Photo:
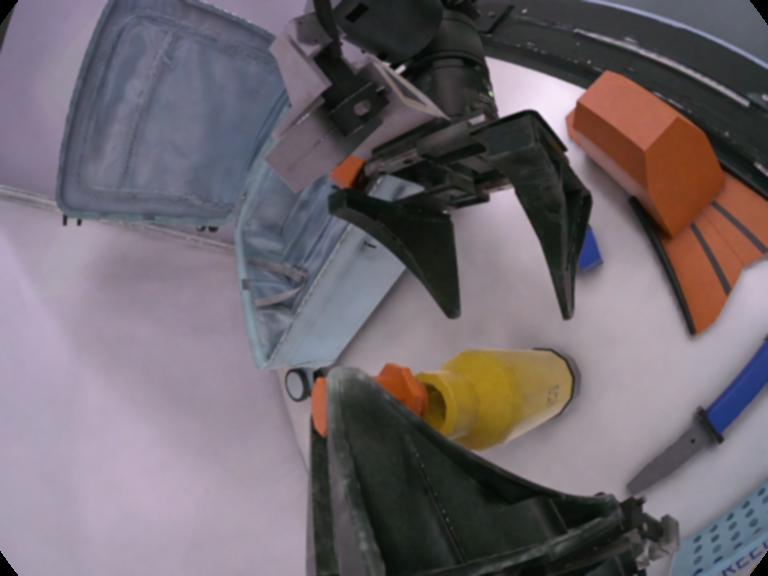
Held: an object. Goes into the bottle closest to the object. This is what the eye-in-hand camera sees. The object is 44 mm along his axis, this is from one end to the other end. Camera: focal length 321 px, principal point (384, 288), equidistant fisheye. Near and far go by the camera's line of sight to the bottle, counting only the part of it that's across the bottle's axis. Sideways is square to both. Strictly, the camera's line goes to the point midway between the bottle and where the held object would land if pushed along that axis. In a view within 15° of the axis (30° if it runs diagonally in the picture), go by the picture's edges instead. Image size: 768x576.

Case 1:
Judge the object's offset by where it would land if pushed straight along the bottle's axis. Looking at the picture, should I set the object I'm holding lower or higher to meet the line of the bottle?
lower

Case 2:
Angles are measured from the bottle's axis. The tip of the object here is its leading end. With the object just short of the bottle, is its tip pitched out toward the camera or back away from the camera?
Out toward the camera
